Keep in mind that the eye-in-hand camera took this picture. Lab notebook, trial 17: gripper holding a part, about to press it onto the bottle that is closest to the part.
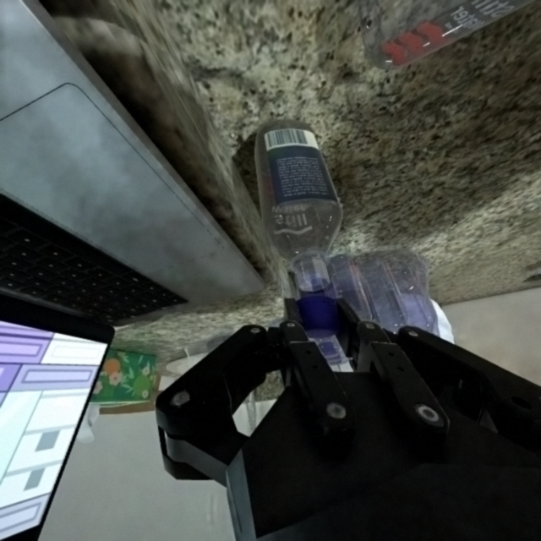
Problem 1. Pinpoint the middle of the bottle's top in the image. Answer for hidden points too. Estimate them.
[314, 284]
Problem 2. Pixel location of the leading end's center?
[314, 304]
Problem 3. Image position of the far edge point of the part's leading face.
[316, 311]
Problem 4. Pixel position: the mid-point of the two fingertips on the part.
[312, 312]
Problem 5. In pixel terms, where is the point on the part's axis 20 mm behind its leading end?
[317, 333]
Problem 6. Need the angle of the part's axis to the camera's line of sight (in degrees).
68 degrees
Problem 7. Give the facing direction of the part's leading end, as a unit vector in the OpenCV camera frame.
[0.00, -0.86, 0.50]
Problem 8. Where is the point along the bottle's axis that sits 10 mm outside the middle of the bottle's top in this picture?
[317, 297]
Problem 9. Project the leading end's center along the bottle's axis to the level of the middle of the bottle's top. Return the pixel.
[309, 282]
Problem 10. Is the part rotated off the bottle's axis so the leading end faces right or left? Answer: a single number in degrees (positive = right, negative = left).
6
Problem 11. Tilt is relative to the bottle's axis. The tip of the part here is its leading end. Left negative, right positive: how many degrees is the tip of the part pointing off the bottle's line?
6°
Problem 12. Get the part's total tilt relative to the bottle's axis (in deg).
7 degrees
